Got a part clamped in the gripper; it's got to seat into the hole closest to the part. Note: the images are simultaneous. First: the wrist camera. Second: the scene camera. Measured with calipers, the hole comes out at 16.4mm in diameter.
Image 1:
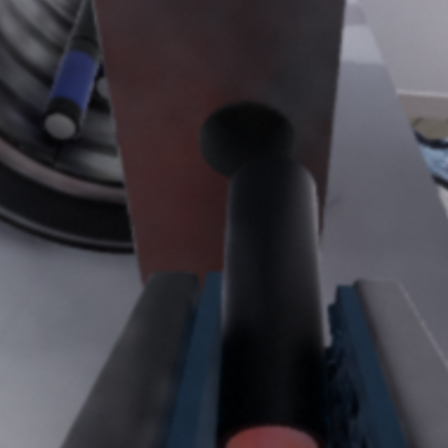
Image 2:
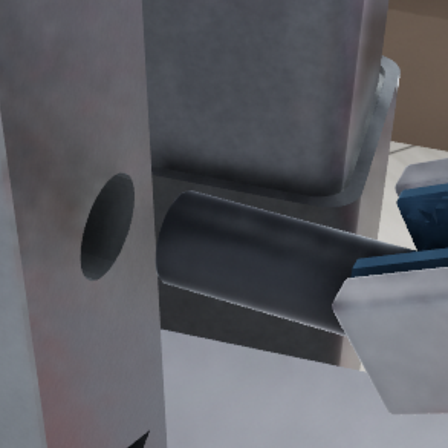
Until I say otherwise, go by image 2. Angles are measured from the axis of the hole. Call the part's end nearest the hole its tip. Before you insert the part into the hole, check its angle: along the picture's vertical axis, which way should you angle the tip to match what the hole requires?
Up
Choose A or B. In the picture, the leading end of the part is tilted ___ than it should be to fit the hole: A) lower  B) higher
A
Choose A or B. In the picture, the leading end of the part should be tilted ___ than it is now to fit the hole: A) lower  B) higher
B
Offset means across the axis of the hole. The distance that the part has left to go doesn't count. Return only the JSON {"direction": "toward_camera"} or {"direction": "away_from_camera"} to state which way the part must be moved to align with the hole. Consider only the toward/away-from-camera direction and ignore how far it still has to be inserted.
{"direction": "toward_camera"}
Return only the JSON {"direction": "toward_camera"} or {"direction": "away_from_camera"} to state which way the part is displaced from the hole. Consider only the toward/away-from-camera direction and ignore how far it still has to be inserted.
{"direction": "away_from_camera"}
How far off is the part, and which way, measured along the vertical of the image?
1.6 mm toward the top
